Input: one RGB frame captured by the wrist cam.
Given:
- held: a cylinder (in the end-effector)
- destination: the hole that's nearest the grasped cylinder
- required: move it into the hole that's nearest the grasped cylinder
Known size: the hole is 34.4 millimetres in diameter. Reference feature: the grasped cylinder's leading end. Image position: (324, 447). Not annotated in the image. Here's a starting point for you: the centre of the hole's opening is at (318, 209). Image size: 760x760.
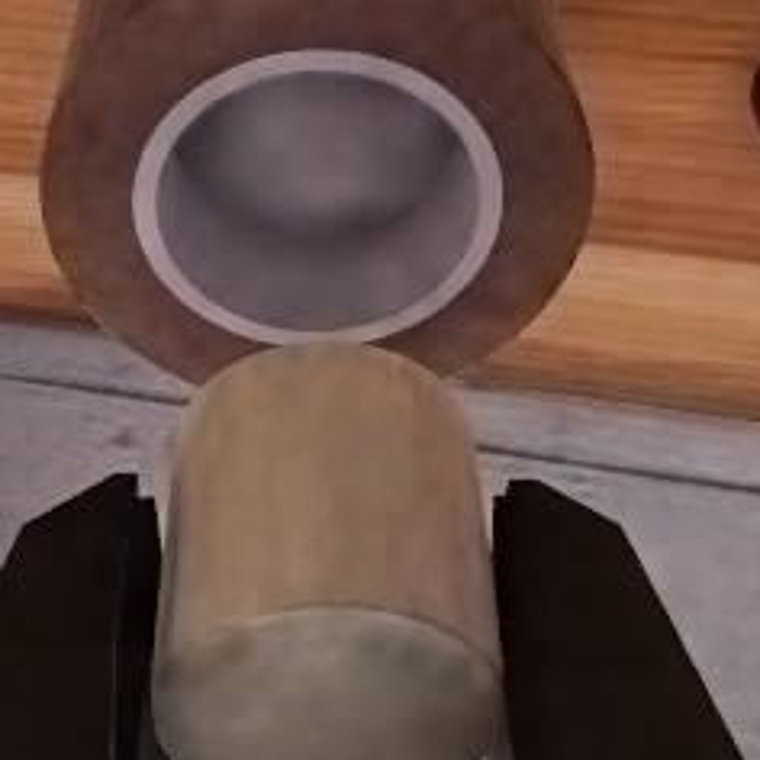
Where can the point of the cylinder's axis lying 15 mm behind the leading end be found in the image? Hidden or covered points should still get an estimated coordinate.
(326, 572)
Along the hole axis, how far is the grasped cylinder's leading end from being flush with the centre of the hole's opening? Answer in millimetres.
23.9 mm
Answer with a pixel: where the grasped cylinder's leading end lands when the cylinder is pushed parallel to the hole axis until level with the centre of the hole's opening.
(318, 289)
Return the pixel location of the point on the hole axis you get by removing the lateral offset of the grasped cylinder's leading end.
(324, 364)
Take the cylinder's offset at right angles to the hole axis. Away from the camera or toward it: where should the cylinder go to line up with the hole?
Toward it
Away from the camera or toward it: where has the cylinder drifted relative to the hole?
Away from it
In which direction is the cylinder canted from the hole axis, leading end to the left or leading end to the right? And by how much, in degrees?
1° right
